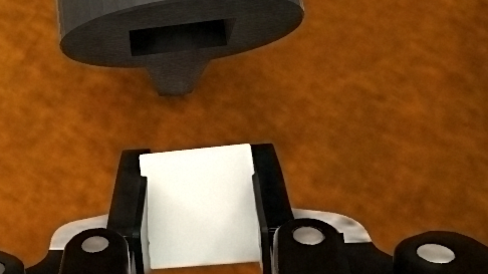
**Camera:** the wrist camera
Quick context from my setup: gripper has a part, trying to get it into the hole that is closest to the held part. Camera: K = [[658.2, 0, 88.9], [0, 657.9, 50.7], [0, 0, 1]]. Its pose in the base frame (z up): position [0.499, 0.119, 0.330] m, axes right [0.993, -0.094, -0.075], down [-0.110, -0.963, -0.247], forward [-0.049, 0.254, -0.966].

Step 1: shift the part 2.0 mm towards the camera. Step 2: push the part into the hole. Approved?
Not yet. Turn the part 5° clockwise, as seen from its back end. Then make that move, and push it straight in.
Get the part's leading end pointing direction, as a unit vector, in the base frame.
[0.01, 1.00, -0.01]
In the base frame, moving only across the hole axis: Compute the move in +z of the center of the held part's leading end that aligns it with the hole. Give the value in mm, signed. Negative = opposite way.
2.0
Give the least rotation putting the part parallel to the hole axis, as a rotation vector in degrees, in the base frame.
[1, 0, 1]
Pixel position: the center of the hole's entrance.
[180, 38]
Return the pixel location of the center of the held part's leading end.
[196, 154]
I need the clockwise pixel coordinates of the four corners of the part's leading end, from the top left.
[138, 154], [250, 143], [247, 153], [151, 163]
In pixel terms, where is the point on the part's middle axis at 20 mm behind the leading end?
[207, 242]
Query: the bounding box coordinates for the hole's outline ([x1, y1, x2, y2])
[126, 17, 237, 56]
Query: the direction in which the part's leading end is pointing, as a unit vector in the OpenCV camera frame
[-0.08, -0.96, 0.26]
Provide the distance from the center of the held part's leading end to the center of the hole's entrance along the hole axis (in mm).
27.9 mm
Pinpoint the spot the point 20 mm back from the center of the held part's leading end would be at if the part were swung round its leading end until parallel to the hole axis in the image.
[208, 241]
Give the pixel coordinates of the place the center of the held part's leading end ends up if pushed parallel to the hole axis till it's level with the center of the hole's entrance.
[181, 40]
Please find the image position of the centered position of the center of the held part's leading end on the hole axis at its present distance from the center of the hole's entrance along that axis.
[195, 153]
